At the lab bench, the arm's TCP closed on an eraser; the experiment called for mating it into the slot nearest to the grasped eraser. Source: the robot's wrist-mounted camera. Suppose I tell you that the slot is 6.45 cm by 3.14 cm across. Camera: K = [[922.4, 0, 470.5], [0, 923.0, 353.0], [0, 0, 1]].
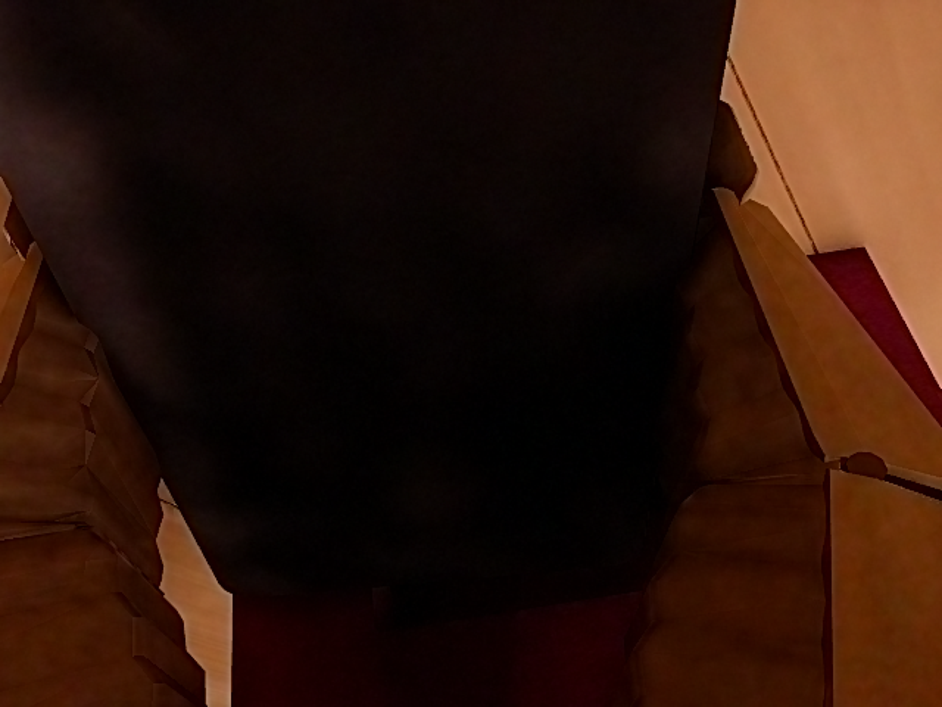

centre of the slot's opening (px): (560, 510)
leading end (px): (432, 507)
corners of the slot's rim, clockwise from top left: (361, 457), (722, 402), (783, 568), (375, 633)
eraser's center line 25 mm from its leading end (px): (413, 393)
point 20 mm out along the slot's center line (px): (563, 449)
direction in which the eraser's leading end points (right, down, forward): [0.07, 0.71, 0.70]
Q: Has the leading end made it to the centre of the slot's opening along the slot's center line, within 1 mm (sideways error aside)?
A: no
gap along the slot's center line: 16 mm
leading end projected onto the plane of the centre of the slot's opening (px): (441, 550)
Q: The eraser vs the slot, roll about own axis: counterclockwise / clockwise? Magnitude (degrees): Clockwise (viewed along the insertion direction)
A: 4° clockwise
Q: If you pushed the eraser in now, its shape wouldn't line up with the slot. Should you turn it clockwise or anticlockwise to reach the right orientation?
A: Turn it anticlockwise.
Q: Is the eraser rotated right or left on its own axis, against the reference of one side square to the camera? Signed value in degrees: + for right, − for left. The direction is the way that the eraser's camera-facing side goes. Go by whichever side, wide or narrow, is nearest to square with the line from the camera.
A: -6
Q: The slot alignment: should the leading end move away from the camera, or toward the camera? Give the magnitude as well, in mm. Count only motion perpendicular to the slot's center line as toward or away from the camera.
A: 6 mm away
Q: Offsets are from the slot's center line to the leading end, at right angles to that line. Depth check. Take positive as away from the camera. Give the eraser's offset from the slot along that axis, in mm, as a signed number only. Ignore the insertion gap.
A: -6
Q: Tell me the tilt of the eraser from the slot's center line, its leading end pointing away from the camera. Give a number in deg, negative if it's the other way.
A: -9
